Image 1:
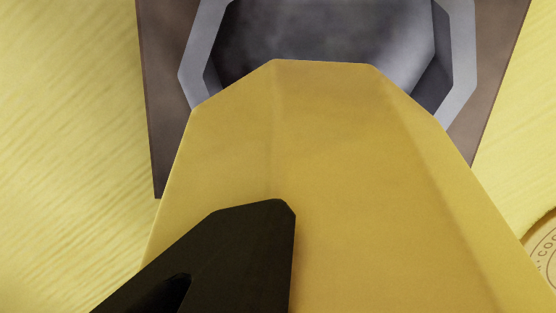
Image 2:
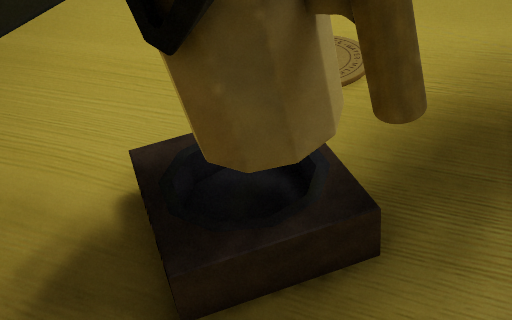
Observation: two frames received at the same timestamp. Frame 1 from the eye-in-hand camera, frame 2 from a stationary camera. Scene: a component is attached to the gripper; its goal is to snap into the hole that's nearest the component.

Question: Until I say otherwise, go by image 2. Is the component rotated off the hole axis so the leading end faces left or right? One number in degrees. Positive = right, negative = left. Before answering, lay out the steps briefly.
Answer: Leading end at (268, 122)
50 mm back along its center line: (245, 40)
If it were straight, that would be at (258, 34)
The difference has a component of 14.0 px left
At about 2.09 px/mm, that's 14.0 / 2.09 = 6.7 mm
Its rear end leans asin(6.7 / 50) = 8° that way, so its leading end points right
Final answer: 8

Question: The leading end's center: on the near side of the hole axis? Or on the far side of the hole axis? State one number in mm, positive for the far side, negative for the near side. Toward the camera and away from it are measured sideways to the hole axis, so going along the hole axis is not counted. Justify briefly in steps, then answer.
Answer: Image 2: leading end at (268, 122), hole at (243, 173)
Image 1: leading end at (308, 186), hole at (329, 80)
Let g be the gap along the axis, d the offset away from image 2's camera, and s the offset to the right in image 2
s ≈ 17.4 mm
In image 2 it looks 24.9 mm out along the axis: 0.8 g + 0.6 d - 0.02 s = 24.9
In image 1 it looks -13.1 mm across the axis (right is positive): 0.84 d - 0.55 s = -13.1
Solving: g = 34.7 mm, d = -4.2 mm
Final answer: -4.2

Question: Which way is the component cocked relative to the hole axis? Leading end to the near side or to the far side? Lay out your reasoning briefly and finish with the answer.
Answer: Leading end at (268, 122)
50 mm back along its center line: (245, 40)
If it were straight, that would be at (258, 34)
The difference has a component of 3.1 px to the near side
At about 0.87 px/mm, that's 3.1 / 0.87 = 3.6 mm
Its rear end leans asin(3.6 / 50) = 4° that way, so its leading end points to the far side
Final answer: far side

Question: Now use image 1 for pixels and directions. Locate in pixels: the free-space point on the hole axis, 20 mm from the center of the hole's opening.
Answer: (337, 114)

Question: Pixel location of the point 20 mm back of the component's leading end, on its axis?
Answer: (313, 227)

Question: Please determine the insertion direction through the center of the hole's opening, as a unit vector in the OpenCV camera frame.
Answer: [-0.04, -0.61, 0.79]

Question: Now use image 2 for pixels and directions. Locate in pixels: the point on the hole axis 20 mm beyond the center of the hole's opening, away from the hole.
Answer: (239, 144)

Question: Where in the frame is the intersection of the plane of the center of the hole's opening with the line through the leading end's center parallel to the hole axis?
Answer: (274, 173)

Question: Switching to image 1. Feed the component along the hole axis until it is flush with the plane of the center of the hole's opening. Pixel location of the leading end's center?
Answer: (299, 120)

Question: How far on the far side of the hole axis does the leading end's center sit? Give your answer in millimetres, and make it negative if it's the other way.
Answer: 13.1

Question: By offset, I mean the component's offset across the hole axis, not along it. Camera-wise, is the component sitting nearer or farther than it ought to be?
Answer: farther

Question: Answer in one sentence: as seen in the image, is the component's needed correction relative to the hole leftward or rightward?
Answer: Its needed correction is rightward.

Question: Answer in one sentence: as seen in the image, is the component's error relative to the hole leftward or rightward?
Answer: Its error is leftward.
